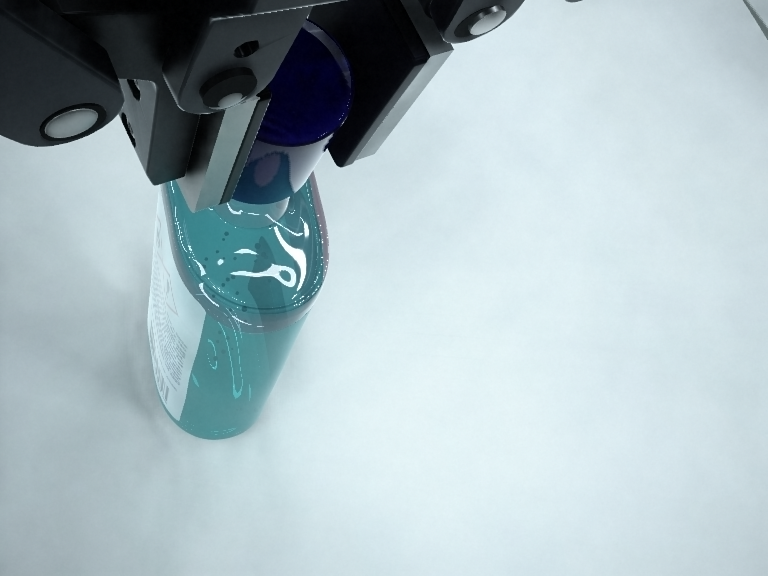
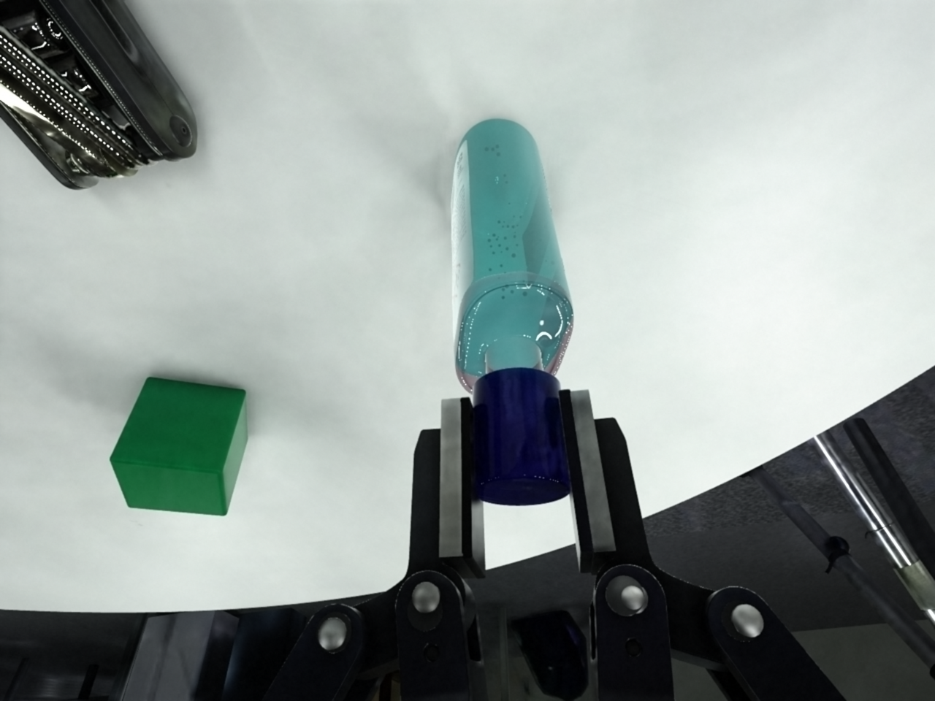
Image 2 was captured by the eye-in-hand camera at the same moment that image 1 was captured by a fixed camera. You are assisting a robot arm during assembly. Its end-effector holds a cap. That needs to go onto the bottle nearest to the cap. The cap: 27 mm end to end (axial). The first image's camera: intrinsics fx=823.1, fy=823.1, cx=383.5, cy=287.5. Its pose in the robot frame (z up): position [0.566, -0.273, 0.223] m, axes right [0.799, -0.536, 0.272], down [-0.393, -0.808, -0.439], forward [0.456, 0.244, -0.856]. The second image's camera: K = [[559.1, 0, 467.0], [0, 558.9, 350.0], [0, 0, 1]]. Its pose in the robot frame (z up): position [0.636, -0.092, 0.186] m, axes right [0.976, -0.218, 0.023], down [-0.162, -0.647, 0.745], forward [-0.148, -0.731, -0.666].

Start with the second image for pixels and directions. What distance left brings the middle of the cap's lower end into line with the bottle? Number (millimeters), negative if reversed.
+0.2
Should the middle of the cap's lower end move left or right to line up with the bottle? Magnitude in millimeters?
0.2 mm left
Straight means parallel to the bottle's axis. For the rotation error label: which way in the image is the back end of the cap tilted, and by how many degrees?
Left, 3.0°
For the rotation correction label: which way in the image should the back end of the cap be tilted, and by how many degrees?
Right, 3.0°
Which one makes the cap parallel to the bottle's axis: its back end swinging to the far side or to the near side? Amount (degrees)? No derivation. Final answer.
10.9 deg to the near side
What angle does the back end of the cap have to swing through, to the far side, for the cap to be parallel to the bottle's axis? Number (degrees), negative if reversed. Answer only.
-10.9
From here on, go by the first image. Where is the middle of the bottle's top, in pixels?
(249, 195)
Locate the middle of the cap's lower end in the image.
(254, 147)
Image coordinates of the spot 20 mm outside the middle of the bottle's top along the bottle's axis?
(264, 133)
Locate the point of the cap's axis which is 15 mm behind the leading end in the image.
(269, 110)
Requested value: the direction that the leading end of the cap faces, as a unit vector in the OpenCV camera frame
[-0.31, 0.26, 0.92]
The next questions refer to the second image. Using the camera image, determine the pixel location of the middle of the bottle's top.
(512, 356)
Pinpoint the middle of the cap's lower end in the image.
(516, 387)
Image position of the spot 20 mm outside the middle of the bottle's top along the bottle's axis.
(518, 417)
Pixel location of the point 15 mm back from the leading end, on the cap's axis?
(518, 444)
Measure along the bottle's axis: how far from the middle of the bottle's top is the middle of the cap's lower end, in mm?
12.4 mm
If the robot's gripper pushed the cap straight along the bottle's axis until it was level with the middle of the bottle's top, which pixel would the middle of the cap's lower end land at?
(512, 351)
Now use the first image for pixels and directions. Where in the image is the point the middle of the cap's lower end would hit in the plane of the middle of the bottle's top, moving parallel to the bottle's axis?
(245, 185)
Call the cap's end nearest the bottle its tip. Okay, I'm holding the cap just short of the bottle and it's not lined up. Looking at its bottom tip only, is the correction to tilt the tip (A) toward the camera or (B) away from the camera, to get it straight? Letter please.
A
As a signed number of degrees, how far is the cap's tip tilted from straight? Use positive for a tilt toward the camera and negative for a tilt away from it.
-10.6°
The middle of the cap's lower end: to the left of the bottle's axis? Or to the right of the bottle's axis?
Left
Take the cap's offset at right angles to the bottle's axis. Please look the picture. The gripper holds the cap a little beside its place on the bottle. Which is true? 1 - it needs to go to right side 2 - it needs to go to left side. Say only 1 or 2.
1
